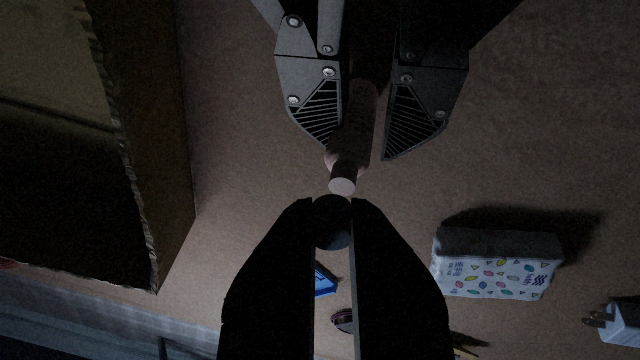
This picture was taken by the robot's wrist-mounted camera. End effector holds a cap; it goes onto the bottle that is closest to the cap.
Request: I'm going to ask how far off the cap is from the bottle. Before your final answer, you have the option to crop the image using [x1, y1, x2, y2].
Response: [270, 100, 410, 240]
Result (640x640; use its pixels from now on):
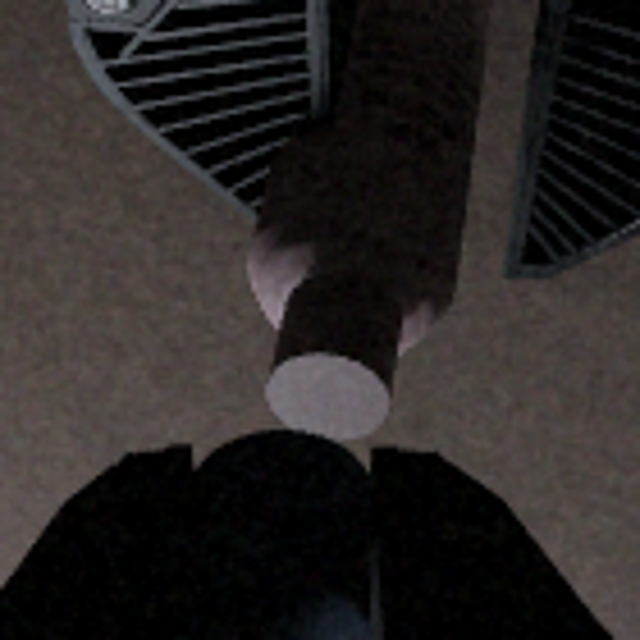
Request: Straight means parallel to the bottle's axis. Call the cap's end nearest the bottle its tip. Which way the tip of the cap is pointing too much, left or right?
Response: It points too much to the left.
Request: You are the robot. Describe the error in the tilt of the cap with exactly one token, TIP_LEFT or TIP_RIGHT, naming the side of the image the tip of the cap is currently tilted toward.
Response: TIP_LEFT
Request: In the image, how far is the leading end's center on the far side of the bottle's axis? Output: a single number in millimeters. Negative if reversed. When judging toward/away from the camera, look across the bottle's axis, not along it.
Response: -7.7
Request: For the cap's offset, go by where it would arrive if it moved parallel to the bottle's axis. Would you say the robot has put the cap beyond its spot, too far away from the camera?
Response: No
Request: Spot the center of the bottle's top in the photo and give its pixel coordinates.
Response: [327, 398]
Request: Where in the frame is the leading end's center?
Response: [280, 487]
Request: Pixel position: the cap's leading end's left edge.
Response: [187, 481]
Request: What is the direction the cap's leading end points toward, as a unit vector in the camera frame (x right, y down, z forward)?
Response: [0.01, -0.71, 0.71]
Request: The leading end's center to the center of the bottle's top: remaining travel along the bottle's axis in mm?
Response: 18.2 mm
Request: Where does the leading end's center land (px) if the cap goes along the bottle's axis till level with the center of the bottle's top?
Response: [311, 334]
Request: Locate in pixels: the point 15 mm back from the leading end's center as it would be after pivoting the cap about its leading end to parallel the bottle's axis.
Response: [249, 636]
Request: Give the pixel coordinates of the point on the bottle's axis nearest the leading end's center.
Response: [298, 551]
